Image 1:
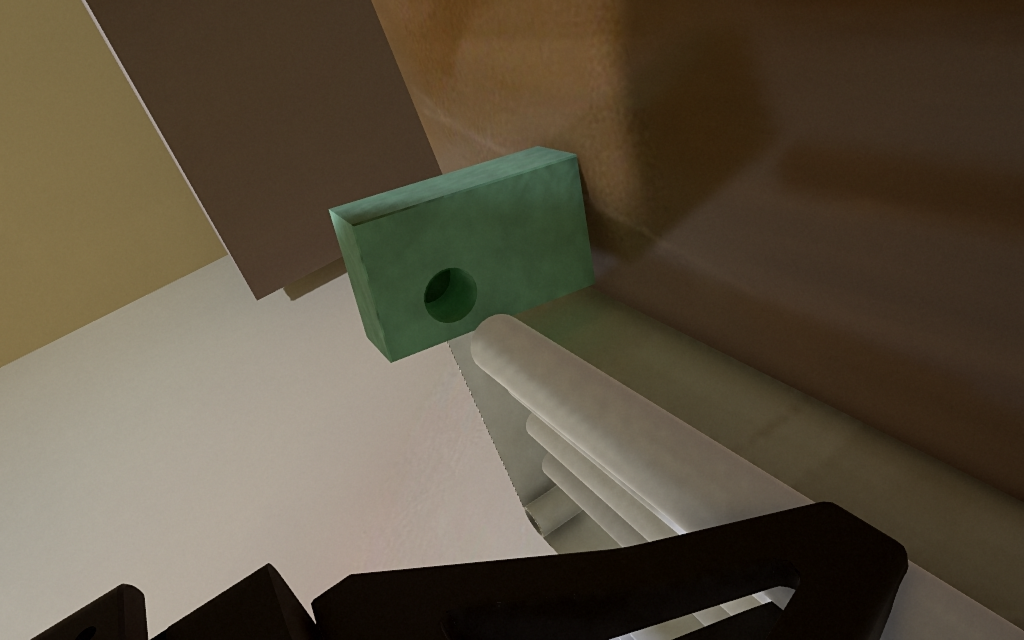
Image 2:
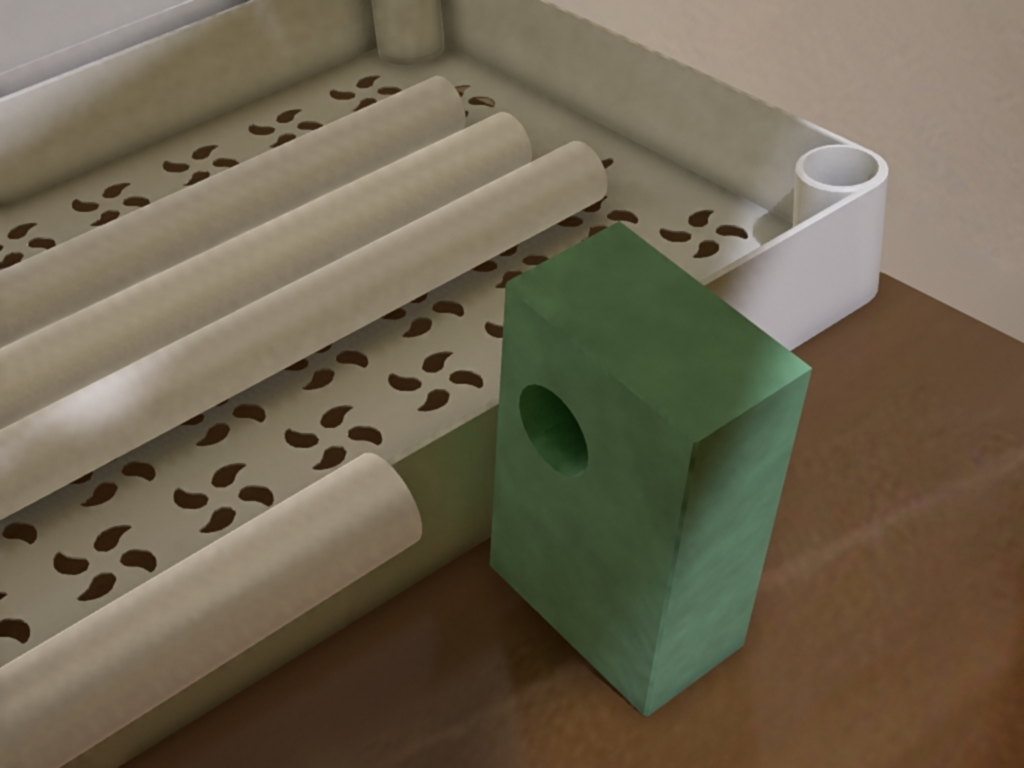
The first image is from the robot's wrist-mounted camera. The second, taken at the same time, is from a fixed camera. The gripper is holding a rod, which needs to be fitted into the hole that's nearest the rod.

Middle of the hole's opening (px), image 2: (553, 431)
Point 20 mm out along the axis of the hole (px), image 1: (477, 313)
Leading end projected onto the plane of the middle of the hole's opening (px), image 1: (454, 311)

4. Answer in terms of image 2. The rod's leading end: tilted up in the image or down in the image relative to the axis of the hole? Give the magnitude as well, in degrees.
1° up

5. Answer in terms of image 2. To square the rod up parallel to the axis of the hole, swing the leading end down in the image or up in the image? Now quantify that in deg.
1° down
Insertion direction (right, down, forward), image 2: [0.76, -0.44, 0.47]

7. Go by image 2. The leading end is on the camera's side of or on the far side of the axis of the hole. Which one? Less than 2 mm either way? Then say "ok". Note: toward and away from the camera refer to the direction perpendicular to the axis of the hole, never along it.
Far side

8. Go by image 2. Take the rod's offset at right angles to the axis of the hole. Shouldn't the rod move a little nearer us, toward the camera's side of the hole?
Yes
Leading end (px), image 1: (497, 342)
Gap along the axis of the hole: 31.6 mm
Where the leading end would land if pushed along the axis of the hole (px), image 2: (532, 413)
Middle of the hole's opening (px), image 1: (451, 295)
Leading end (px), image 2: (390, 497)
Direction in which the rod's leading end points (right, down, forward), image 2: [0.76, -0.45, 0.47]
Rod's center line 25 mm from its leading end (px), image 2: (266, 573)
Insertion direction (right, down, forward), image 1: [-0.45, -0.30, 0.84]

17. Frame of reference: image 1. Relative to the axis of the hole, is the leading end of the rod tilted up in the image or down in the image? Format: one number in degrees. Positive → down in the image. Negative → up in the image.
0

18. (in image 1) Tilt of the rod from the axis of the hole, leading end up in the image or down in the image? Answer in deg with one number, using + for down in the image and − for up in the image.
0
